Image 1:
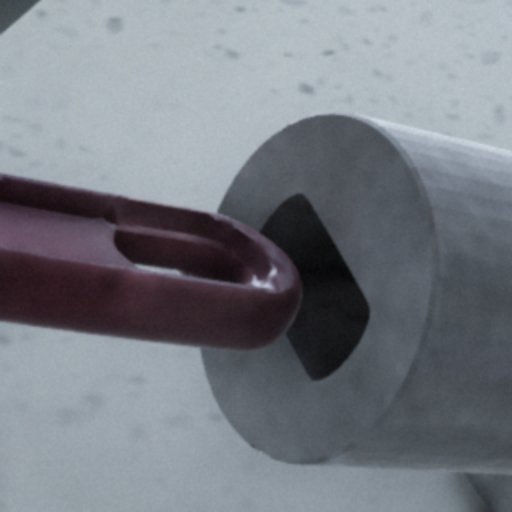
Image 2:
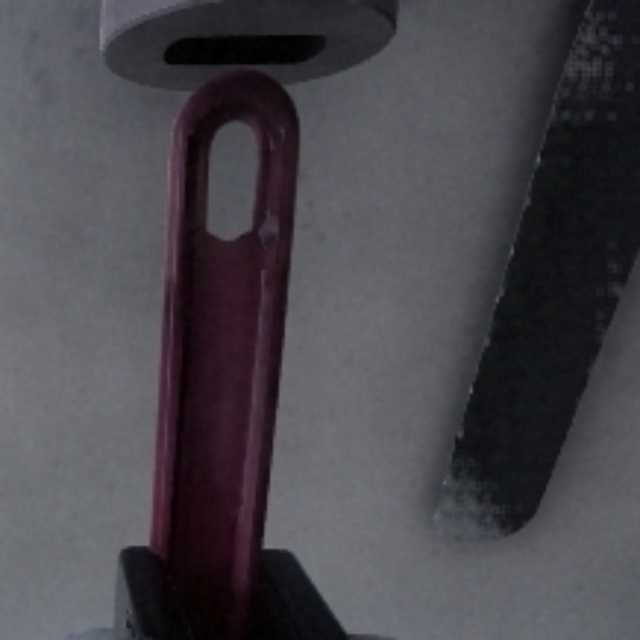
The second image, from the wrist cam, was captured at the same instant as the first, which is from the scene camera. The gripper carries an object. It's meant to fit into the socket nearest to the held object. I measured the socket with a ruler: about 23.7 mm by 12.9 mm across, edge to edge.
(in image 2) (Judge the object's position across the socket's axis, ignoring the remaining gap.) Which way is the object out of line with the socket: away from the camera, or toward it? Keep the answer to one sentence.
It is out of line away from the camera.
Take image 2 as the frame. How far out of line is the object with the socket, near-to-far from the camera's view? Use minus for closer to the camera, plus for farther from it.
+2 mm
